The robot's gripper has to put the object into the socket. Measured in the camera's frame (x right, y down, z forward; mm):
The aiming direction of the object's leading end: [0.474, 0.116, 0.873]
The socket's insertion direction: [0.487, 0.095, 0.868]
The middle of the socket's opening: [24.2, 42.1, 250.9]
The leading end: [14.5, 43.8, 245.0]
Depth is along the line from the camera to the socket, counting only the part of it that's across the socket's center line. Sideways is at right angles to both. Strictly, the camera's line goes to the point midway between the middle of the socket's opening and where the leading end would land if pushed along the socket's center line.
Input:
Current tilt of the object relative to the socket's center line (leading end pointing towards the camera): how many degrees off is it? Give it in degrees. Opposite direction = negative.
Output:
-1
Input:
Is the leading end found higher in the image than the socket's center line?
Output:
no
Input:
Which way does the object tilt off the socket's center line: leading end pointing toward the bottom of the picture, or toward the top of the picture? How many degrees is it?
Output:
down, 1°
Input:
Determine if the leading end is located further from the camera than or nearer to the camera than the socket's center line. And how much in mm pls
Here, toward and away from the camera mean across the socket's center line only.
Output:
further, 6 mm
